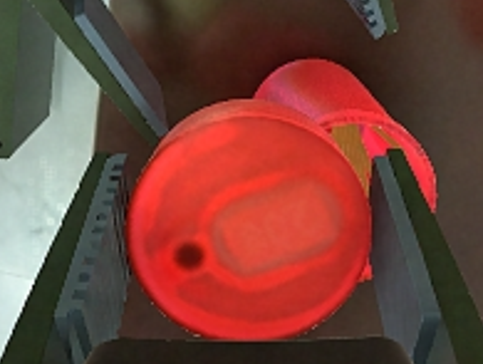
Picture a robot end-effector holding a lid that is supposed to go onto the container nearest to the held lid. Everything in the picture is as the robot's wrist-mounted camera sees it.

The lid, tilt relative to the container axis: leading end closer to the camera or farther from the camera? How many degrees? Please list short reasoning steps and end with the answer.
Leading end at [248, 206]
20 mm back along its center line: [248, 235]
If it were straight, that would be at [250, 248]
The difference has a component of 12.8 px closer to the camera
At about 4.25 px/mm, that's 12.8 / 4.25 = 3.0 mm
Its tail end leans asin(3.0 / 20) = 9° that way, so its leading end points farther from the camera
Final answer: 9° farther
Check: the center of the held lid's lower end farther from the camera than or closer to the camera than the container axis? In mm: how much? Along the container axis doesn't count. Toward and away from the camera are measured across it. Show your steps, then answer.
Leading end at [248, 206], container at [348, 206]
Gap along the axis ≈ 8.5 mm
Pushed straight on, it lands at [247, 191]
Its miss has a component of 40.4 px closer to the camera
Scale that way ≈ 3.55 px/mm
Offset = 40.4 / 3.55 = 11.4 mm
Final answer: 11.4 mm closer
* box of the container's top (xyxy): [256, 118, 437, 284]
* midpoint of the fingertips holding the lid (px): [248, 199]
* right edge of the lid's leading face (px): [352, 178]
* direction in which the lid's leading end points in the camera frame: [0.06, -0.11, 0.99]
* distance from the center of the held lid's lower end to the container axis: 26.5 mm
